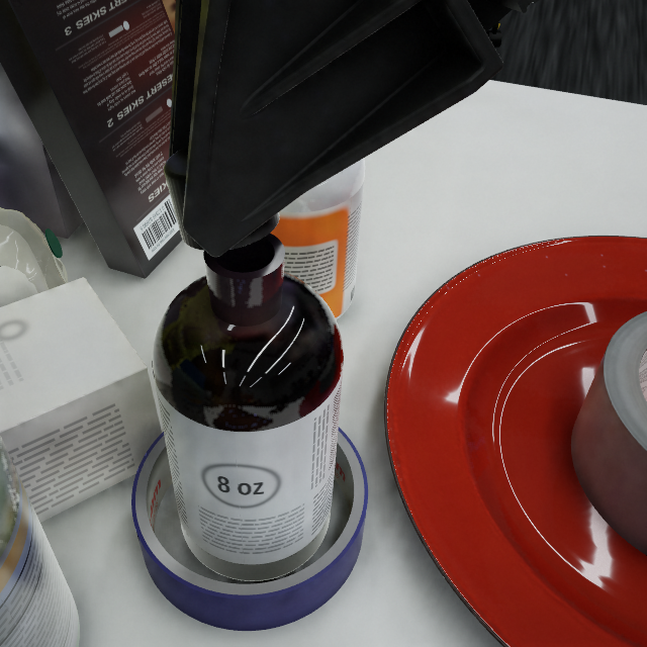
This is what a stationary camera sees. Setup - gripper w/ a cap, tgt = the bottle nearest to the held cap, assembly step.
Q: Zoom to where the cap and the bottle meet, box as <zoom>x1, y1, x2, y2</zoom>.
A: <zoom>150, 120, 330, 300</zoom>
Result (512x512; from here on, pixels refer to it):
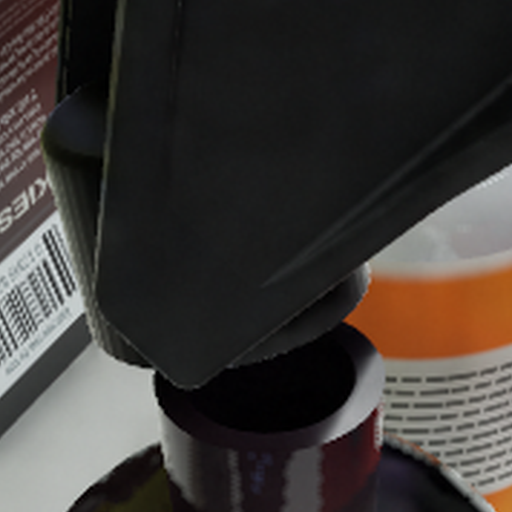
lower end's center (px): [231, 301]
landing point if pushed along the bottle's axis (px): [234, 357]
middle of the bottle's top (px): [270, 375]
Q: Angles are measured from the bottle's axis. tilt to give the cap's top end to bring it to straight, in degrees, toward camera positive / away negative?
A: +11°
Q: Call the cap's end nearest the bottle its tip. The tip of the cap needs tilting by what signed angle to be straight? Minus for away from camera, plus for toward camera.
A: -11°
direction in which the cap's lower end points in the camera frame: [0.15, 0.81, 0.57]
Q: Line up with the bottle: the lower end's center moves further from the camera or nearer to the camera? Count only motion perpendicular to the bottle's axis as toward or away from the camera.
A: nearer
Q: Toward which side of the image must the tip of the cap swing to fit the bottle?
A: Left
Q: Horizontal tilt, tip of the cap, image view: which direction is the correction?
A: Left
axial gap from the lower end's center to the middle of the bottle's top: 6.7 mm
